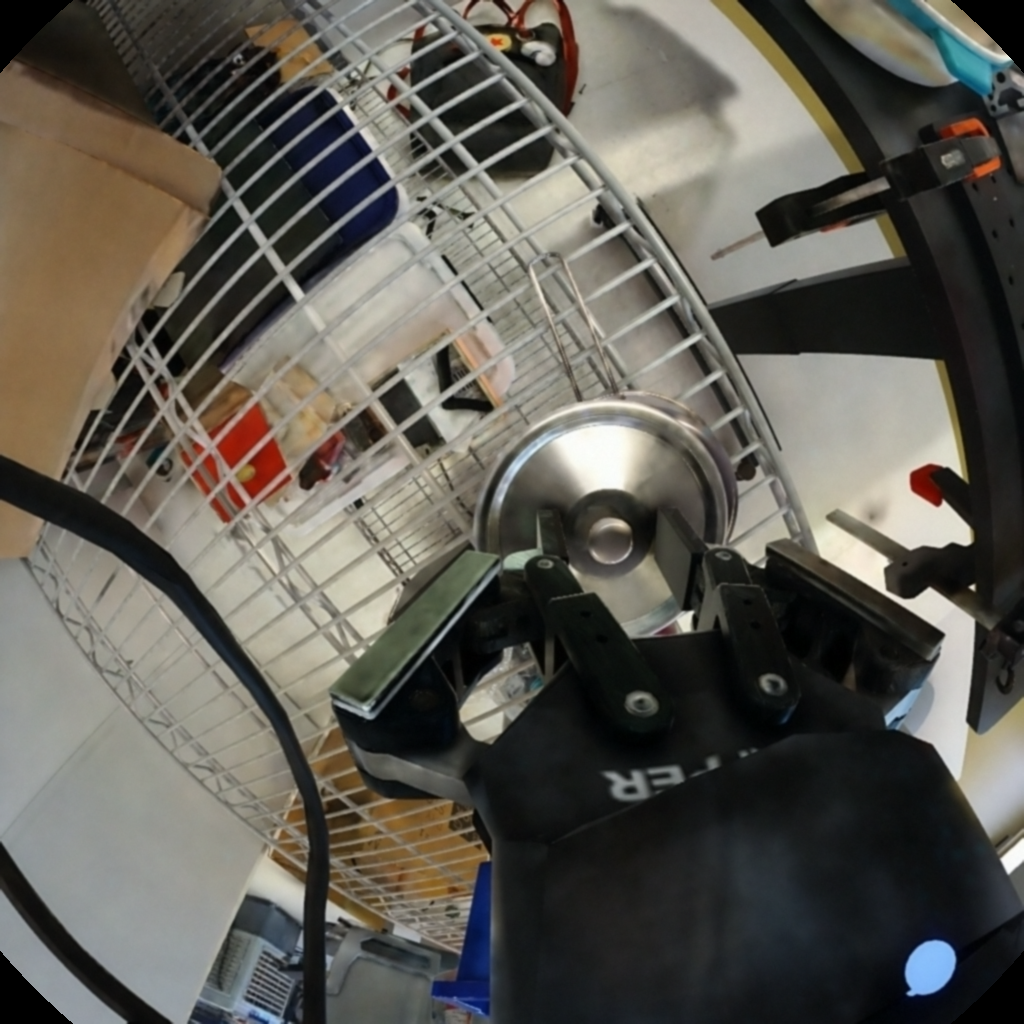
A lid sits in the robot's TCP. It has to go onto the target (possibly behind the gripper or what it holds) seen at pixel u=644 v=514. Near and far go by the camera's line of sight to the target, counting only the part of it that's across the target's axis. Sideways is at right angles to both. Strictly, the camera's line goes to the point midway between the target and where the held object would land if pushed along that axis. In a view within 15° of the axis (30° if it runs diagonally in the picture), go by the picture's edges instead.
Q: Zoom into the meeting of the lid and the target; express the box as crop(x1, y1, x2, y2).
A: crop(430, 250, 950, 770)
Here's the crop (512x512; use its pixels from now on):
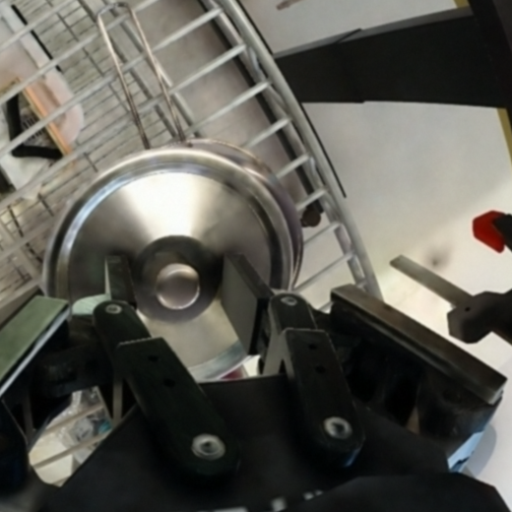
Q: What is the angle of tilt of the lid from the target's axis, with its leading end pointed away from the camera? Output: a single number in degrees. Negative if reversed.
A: +2
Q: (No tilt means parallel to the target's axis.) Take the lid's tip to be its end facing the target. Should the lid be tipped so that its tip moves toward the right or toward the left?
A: Its tip should move toward the right.
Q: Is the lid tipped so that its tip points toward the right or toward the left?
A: Its tip points toward the left.
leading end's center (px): x=172, y=277
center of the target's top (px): x=211, y=260
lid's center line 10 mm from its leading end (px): x=177, y=285
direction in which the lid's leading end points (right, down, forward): [0.01, -0.27, 0.96]
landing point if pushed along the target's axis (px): x=168, y=266
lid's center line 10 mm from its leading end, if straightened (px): x=176, y=287
